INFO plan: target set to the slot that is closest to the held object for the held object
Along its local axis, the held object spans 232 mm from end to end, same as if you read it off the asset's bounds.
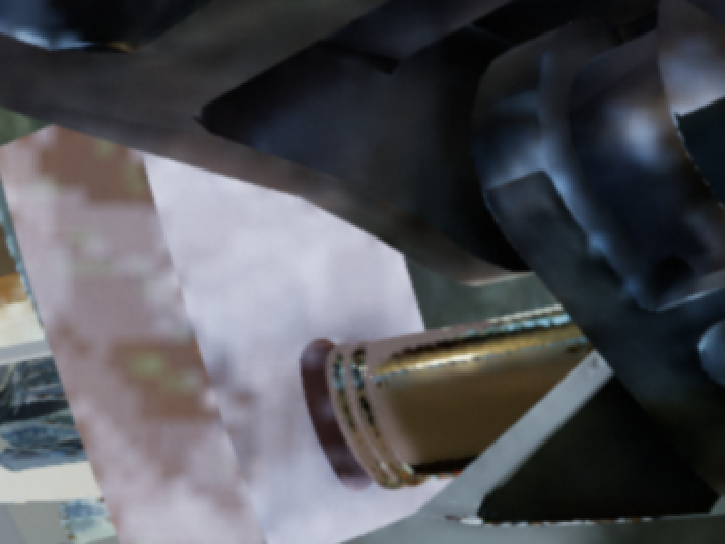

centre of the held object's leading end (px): (355, 419)
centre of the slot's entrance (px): (340, 416)
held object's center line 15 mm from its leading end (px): (437, 406)
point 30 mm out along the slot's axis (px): (505, 421)
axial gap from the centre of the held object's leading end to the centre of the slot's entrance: 3.4 mm
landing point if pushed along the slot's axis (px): (338, 418)
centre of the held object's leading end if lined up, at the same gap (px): (356, 416)
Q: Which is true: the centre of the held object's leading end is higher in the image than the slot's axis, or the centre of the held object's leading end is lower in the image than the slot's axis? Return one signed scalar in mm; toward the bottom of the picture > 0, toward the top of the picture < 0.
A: 0.4
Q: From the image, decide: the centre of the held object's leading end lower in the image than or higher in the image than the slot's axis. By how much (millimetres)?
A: lower, 0.4 mm
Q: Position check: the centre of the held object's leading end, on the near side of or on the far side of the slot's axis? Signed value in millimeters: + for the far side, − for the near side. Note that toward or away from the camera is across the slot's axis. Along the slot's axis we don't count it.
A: -0.3
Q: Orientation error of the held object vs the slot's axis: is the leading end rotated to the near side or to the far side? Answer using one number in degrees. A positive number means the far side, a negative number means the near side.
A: -3
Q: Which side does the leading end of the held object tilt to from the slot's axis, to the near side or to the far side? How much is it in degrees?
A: near side, 3°
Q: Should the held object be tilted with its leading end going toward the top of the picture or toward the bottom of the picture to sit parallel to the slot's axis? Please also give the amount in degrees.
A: up, 8°
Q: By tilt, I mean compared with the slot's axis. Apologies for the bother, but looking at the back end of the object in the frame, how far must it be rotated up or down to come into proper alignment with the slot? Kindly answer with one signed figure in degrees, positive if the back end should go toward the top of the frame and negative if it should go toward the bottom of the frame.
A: -8°
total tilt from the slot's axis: 9°
